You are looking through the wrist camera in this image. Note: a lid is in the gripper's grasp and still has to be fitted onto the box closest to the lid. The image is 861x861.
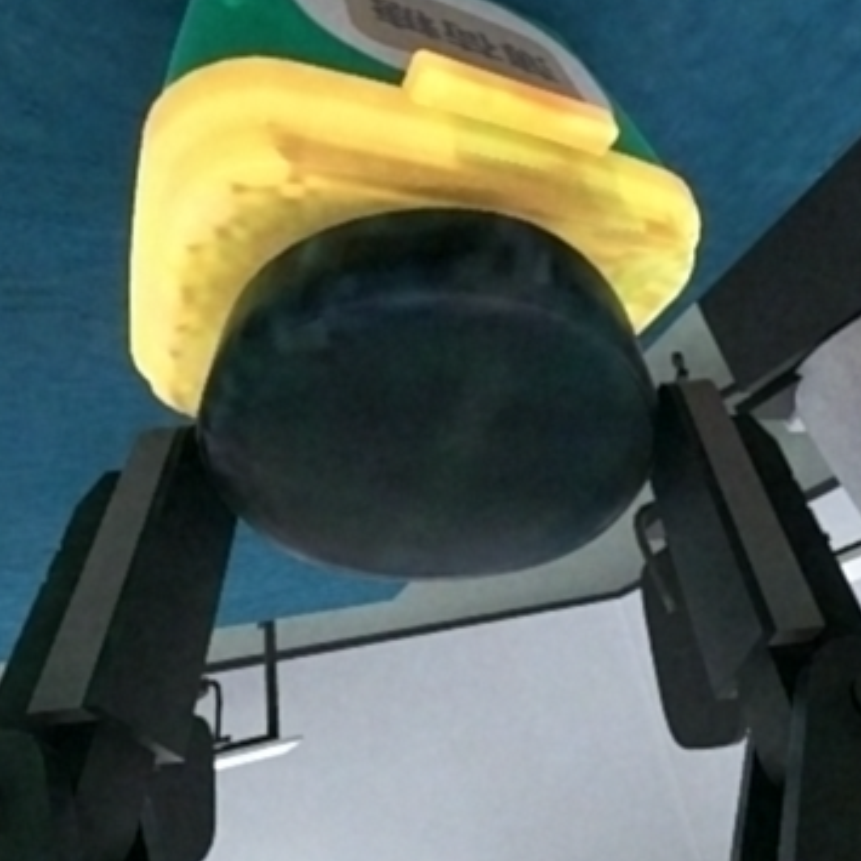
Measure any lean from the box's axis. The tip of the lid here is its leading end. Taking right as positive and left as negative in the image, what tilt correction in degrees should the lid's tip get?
-7°
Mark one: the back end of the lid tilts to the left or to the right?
left
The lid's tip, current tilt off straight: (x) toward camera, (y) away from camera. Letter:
y
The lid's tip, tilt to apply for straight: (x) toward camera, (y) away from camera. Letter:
x
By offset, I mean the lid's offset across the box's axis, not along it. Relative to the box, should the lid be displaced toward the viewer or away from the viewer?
Away from the viewer
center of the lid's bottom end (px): (441, 396)
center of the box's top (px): (432, 338)
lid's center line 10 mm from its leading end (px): (443, 447)
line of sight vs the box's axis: 57 degrees
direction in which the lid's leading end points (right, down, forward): [-0.10, -0.68, 0.73]
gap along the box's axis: 13 mm
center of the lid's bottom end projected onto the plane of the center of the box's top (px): (427, 329)
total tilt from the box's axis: 17 degrees
